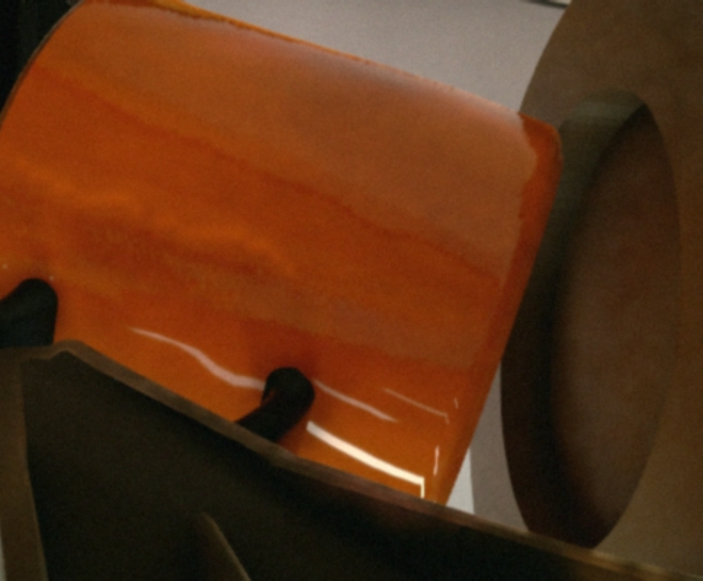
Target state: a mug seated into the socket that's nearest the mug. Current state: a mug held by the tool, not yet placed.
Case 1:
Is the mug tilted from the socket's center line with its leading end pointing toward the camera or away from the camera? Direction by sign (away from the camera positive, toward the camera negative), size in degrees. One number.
-14

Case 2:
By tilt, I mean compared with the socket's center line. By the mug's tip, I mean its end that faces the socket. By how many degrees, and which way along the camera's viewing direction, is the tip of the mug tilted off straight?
14° toward the camera

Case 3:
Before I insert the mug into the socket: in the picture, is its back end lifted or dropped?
Lifted

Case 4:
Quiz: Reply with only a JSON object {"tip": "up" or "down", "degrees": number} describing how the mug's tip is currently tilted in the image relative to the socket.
{"tip": "down", "degrees": 13}

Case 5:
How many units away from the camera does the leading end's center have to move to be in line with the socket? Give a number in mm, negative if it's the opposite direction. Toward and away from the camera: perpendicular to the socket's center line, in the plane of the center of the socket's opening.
+1.9

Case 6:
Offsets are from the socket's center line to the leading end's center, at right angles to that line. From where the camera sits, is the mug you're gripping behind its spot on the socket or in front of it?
In front
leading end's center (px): (495, 349)
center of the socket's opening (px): (571, 321)
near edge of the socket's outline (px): (677, 327)
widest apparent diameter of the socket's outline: 475 px
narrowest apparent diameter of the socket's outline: 172 px
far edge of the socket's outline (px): (503, 317)
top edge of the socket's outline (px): (596, 89)
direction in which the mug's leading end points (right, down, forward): [0.92, 0.32, -0.20]
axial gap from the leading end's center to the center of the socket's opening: 14.4 mm
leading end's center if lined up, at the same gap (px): (495, 312)
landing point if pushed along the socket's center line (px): (571, 357)
